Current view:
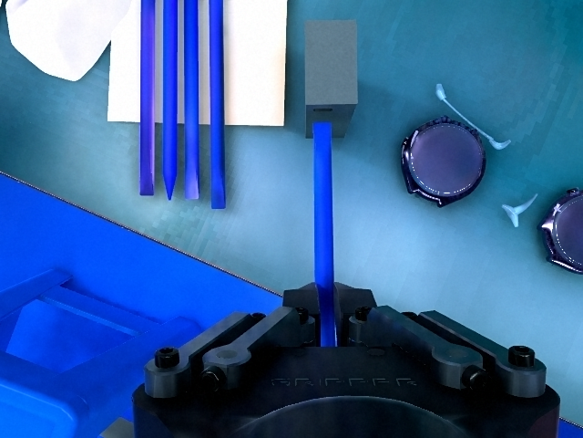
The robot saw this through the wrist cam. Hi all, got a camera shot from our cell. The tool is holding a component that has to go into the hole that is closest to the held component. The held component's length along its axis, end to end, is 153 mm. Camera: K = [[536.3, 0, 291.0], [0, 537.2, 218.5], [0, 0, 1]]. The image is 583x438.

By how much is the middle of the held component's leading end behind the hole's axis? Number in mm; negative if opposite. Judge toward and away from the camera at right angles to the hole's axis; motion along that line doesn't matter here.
+2
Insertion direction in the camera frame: [-0.01, -1.00, 0.04]

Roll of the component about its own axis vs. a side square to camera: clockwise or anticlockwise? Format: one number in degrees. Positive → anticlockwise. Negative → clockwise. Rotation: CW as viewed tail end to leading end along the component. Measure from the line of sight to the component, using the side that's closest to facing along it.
+0.3
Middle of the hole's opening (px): [322, 110]
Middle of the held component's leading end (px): [322, 122]
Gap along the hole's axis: 5 mm
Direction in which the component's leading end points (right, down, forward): [0.00, -0.96, 0.27]
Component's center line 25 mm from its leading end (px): [322, 173]

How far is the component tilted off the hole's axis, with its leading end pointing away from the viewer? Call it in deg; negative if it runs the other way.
+13.3
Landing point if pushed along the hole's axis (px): [321, 110]
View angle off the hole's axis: 76.5°

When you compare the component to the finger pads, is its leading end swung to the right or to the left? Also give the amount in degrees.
Right, 0.1°
